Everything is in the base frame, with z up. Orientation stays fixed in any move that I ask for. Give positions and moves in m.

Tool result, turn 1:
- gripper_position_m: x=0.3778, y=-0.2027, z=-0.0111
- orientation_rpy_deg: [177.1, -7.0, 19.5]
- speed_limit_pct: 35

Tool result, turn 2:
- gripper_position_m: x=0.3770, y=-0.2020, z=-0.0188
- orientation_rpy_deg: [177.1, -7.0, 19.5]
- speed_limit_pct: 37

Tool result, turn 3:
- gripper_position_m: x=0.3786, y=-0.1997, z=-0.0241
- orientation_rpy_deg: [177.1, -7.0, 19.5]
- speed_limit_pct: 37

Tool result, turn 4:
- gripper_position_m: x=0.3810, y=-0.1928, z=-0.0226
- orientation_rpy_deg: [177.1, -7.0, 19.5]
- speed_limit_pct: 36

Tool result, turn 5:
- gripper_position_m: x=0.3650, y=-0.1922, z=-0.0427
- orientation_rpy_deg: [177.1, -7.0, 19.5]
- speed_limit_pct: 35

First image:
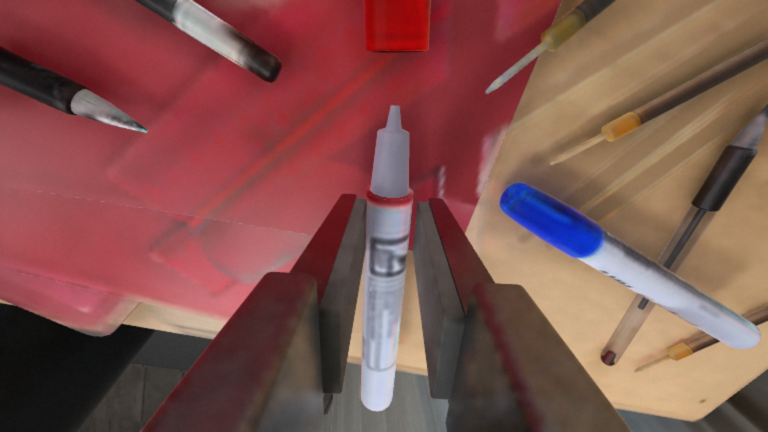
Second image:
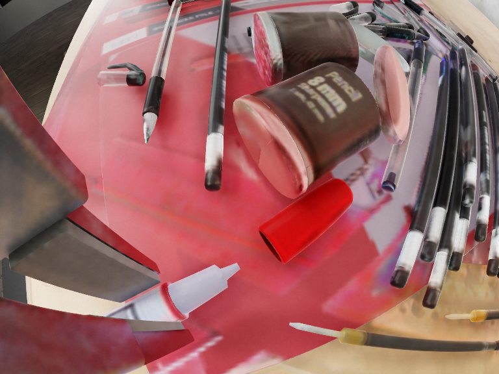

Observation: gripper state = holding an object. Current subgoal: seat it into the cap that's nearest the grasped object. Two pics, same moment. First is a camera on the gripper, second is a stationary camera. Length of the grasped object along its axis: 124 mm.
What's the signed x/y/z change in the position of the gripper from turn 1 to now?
x=-0.0128, y=0.0105, z=-0.0316
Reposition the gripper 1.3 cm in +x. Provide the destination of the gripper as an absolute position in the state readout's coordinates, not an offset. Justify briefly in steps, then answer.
Now at x=0.3650, y=-0.1922, z=-0.0427
Move by x=0.0130, y=0.0000, z=0.0000
x: 0.3650 + 0.0130 = 0.3780
y: -0.1922 + 0.0000 = -0.1922
z: -0.0427 + 0.0000 = -0.0427
Answer: x=0.3780, y=-0.1922, z=-0.0427
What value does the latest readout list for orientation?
[177.1, -7.0, 19.5]
